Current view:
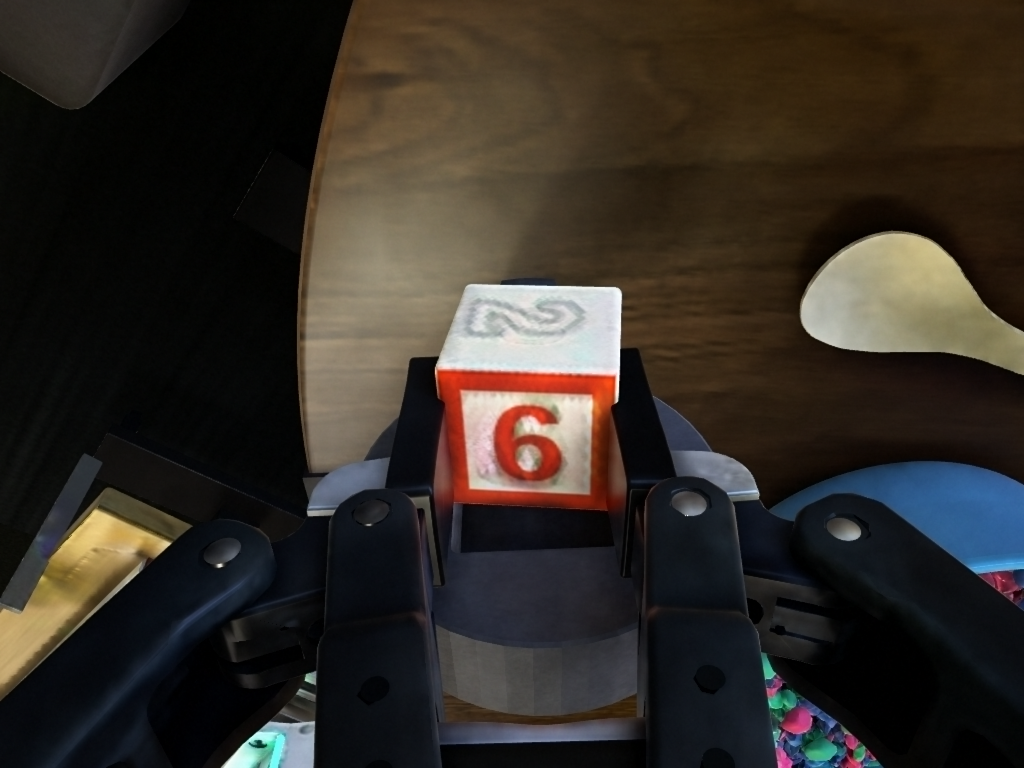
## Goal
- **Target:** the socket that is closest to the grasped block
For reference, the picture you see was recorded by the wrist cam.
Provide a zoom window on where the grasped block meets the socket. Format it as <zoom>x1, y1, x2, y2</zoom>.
<zoom>350, 280, 700, 630</zoom>
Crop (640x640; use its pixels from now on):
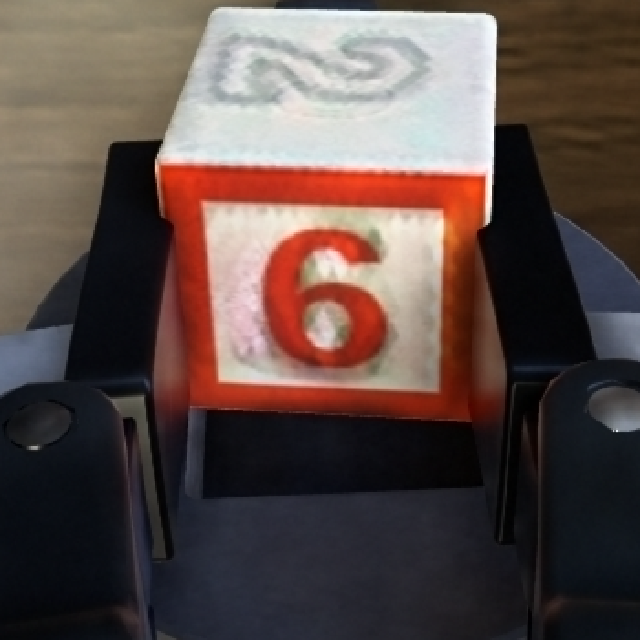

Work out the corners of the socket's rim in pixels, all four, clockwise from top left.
(197, 265), (481, 257), (519, 489), (184, 499)

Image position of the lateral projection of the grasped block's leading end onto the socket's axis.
(344, 319)

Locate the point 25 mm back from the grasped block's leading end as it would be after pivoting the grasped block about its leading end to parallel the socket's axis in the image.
(341, 134)

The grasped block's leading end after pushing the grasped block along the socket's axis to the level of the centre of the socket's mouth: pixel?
(344, 370)

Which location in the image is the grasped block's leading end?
(344, 321)

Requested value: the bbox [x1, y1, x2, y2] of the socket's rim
[184, 257, 519, 499]

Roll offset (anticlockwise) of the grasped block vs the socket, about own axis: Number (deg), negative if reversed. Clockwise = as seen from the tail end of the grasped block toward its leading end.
-8

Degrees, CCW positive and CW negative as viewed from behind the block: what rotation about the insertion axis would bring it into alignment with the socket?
8°

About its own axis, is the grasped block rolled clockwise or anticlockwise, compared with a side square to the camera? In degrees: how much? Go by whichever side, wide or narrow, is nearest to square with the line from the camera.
clockwise, 6°

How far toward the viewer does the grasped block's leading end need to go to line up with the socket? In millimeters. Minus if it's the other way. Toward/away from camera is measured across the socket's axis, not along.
0

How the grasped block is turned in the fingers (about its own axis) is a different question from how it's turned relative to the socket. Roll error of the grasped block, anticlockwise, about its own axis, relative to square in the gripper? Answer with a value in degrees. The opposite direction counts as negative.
-8

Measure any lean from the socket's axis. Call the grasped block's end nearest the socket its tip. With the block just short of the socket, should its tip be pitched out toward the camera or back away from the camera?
Back away from the camera

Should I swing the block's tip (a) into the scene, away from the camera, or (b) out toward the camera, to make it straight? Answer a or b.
a

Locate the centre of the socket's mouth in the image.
(345, 368)
